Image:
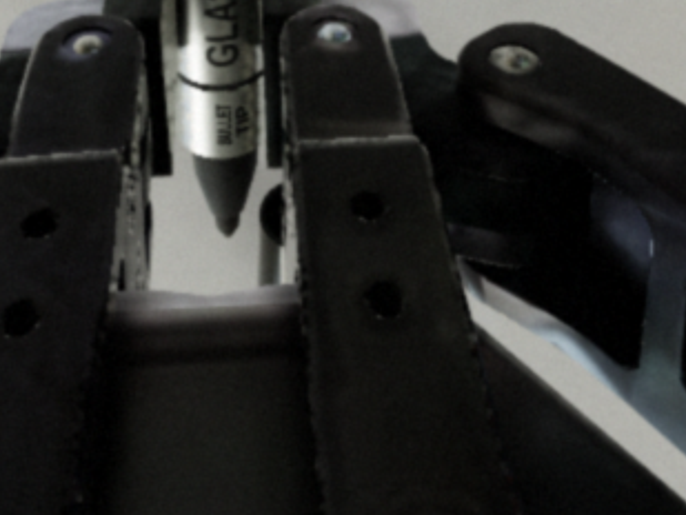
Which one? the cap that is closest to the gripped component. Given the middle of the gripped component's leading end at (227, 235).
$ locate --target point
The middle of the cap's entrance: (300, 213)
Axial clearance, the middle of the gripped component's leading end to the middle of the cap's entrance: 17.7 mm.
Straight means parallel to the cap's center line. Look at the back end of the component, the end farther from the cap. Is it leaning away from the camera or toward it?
Away
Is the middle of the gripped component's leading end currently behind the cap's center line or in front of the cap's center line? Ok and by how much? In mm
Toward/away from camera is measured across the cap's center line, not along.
in front, 18.3 mm
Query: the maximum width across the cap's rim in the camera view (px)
72 px
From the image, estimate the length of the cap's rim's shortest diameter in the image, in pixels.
61 px
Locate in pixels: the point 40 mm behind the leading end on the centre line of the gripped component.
(220, 35)
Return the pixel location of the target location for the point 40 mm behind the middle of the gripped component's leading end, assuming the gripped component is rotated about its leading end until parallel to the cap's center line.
(218, 45)
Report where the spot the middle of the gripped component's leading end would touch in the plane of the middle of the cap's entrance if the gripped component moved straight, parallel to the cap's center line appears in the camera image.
(231, 308)
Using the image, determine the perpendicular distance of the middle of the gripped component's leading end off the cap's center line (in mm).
22.3 mm
